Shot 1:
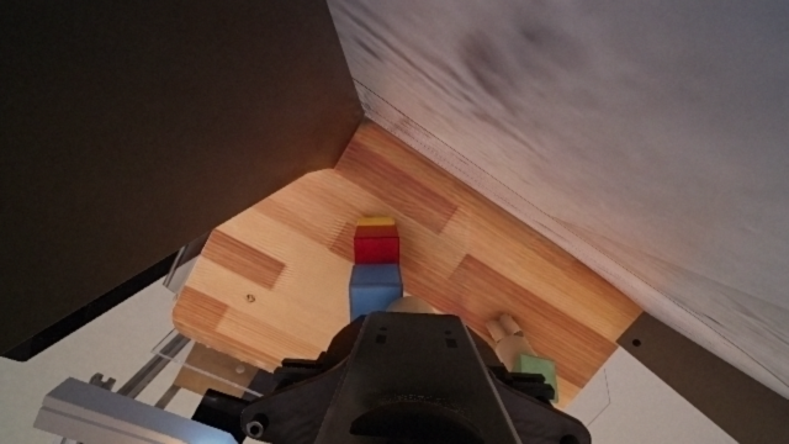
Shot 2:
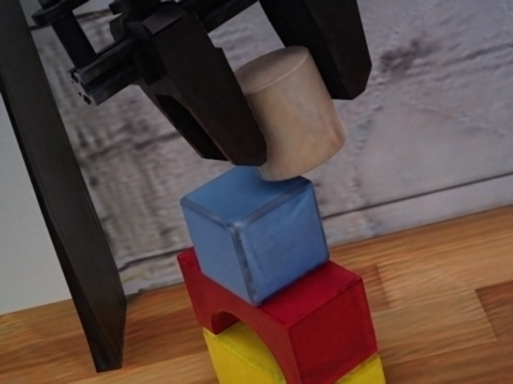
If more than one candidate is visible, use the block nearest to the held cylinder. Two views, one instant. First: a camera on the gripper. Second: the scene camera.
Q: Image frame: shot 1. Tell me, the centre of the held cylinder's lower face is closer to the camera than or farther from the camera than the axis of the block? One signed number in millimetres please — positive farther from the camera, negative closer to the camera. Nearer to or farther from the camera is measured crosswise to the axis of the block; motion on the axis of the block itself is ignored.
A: 7.9
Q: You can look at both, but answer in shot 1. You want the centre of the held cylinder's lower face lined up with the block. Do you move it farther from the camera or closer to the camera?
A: closer
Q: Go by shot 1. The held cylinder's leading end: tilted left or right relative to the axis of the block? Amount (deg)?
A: right, 5.5°
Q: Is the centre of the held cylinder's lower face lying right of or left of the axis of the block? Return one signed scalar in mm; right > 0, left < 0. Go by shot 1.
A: 17.9
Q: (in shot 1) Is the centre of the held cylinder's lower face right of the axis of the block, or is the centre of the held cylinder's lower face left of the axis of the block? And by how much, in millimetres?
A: right, 17.9 mm
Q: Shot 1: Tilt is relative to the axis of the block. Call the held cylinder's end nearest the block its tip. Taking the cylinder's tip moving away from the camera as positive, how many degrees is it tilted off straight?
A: 12.1°
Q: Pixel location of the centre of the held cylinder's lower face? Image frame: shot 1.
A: (410,321)
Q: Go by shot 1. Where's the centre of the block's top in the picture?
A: (376,308)
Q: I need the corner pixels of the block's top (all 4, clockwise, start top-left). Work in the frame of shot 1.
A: (348,285), (403,284), (403,329), (350,331)
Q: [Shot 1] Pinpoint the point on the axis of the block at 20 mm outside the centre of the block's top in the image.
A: (376,331)
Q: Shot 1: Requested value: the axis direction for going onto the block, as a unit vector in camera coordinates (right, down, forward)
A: [-0.06, -0.26, 0.96]
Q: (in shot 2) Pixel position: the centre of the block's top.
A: (244,188)
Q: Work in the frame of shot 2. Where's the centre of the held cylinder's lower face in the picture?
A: (302,154)
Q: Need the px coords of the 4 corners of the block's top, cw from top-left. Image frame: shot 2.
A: (176,197), (255,152), (313,179), (232,228)
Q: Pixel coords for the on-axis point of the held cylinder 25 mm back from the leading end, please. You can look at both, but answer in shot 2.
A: (266,81)
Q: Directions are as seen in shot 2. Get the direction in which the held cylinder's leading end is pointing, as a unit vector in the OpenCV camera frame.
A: [0.42, 0.82, 0.38]
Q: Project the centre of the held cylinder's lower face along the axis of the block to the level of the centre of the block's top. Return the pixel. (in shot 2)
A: (305,165)
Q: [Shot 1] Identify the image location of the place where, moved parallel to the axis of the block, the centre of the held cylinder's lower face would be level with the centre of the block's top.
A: (409,317)
